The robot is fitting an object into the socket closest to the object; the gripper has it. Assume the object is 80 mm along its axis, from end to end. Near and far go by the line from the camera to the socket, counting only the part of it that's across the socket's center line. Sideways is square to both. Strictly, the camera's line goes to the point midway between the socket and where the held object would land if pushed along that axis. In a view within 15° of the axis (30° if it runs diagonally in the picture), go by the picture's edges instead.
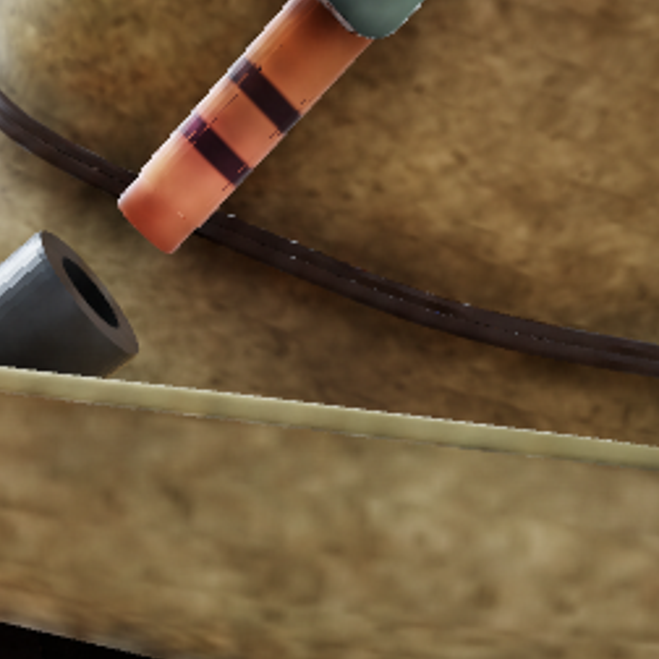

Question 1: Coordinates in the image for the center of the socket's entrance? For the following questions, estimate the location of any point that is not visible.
[90, 292]
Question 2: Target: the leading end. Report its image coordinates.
[142, 229]
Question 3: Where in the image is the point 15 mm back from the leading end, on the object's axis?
[248, 112]
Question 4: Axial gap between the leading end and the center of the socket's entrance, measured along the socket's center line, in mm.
8.2 mm
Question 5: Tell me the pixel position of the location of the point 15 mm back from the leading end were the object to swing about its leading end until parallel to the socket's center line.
[263, 129]
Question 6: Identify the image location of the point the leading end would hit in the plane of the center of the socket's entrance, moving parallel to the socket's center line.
[81, 280]
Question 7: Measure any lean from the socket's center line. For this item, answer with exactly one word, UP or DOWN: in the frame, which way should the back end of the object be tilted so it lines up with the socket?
DOWN
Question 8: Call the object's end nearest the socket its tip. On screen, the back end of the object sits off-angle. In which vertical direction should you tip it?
Down
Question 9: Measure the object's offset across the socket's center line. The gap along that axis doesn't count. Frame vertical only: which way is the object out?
Toward the top
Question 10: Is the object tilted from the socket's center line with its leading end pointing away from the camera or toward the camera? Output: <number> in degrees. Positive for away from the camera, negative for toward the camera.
2
